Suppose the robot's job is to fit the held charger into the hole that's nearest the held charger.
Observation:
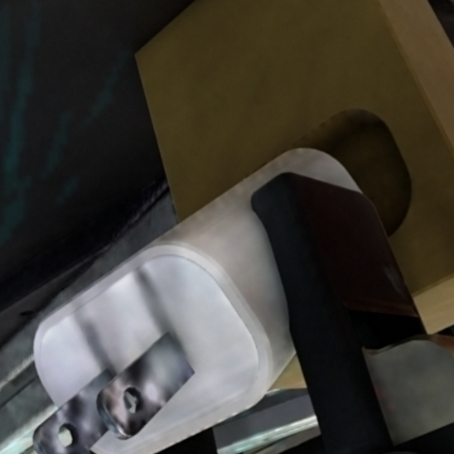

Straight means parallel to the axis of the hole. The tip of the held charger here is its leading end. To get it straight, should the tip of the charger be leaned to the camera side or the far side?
Lean it 18° to the camera side.
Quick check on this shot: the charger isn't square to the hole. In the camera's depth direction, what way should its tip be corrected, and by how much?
Toward the camera, 18°
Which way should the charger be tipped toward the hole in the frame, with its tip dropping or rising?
dropping
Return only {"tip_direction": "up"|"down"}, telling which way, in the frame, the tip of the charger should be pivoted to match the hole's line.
{"tip_direction": "down"}
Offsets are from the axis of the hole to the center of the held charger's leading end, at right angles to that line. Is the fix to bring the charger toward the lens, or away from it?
Away from the lens, 2 mm.
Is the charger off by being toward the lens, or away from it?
Toward the lens, 2 mm.
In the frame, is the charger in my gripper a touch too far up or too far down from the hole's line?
down
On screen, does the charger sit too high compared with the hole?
No
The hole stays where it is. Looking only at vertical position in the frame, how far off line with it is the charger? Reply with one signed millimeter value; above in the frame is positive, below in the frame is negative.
-7 mm
